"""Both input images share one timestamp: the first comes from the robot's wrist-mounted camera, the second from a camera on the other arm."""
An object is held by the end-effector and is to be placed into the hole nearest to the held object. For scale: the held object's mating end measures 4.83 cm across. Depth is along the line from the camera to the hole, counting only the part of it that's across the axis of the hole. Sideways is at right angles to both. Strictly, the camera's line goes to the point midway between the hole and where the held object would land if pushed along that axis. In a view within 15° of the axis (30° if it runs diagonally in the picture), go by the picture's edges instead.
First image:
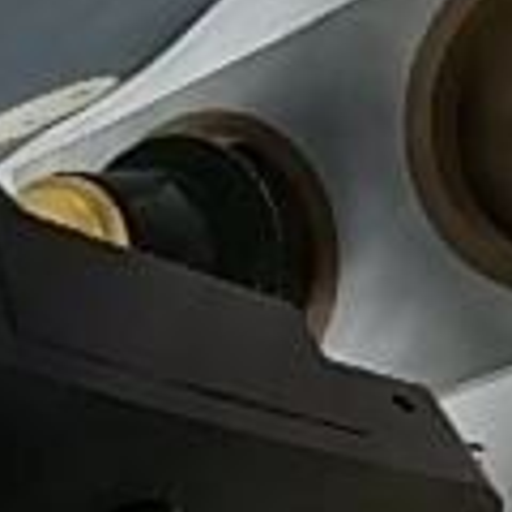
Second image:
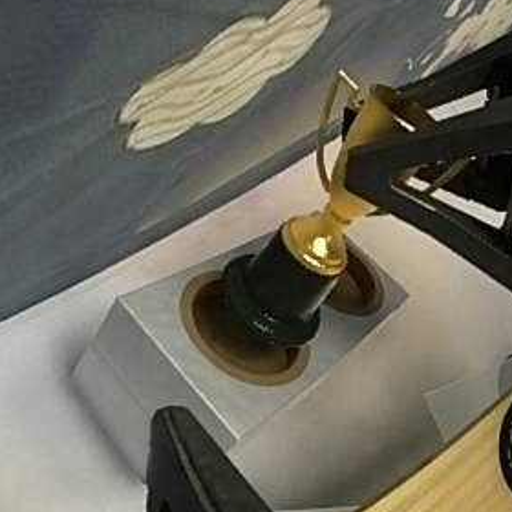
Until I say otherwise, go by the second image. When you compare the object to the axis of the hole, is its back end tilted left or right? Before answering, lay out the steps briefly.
Leading end at x=271, y=299
50 mm back along its center line: x=340, y=211
If it were straight, that would be at x=335, y=208
The difference has a component of 5.5 px right
At about 2.65 px/mm, that's 5.5 / 2.65 = 2.1 mm
Its back end leans asin(2.1 / 50) = 2° that way, so its leading end points left
So: Right
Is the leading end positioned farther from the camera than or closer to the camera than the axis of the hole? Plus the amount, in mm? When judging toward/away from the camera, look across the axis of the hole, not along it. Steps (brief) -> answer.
The second image: leading end at x=271, y=299, hole at x=247, y=324
The first image: leading end at x=172, y=262, hole at x=200, y=267
Let g be the gap along the axis, d the offset away from the second image's camera, and s the offset to the right in the second image
s ≈ 1.8 mm
In the second image it looks 13.8 mm out along the axis: 0.77 g + 0.63 d = 13.8
In the first image it looks 5.4 mm out along the axis: 0.59 g - 0.67 d - 0.45 s = 5.4
Solving: g = 14.8 mm, d = 3.8 mm
So: 3.8 mm farther
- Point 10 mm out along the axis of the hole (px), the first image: x=169, y=265
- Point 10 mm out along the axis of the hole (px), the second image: x=259, y=309
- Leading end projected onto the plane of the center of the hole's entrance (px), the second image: x=254, y=322
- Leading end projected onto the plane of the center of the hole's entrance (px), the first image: x=218, y=264
